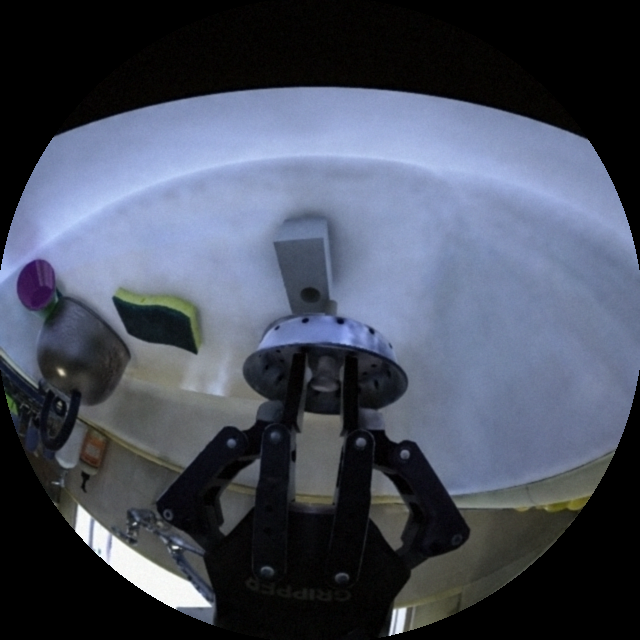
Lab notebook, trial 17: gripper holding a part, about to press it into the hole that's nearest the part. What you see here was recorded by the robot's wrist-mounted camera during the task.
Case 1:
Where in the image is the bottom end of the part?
[332, 303]

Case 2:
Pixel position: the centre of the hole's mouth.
[310, 295]

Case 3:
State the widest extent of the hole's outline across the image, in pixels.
21 px

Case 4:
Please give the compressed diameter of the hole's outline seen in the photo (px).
15 px

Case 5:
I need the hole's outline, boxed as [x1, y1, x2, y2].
[300, 287, 320, 302]

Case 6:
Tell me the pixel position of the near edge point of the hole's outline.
[310, 287]

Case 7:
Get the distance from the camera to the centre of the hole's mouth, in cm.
14.7 cm

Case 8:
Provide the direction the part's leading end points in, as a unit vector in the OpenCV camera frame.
[0.10, -0.75, 0.66]

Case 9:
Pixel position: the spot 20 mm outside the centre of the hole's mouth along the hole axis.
[307, 317]

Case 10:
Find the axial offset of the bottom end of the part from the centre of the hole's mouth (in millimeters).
2.3 mm

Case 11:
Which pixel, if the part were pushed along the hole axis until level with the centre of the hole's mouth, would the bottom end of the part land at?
[332, 300]

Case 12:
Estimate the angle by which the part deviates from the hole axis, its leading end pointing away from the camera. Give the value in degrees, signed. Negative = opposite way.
-1

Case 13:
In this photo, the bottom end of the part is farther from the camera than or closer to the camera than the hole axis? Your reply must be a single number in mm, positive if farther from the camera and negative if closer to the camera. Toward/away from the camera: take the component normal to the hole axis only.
3.1

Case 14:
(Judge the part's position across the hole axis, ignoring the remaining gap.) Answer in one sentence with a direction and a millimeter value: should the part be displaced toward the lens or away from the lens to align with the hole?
It should be displaced 3.1 mm toward the lens.

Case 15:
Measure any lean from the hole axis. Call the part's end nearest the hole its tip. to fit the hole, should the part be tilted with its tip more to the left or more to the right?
left

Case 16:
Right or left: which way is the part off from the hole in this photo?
It's off to the right.

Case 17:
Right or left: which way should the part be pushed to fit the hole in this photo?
It should be pushed to the left.
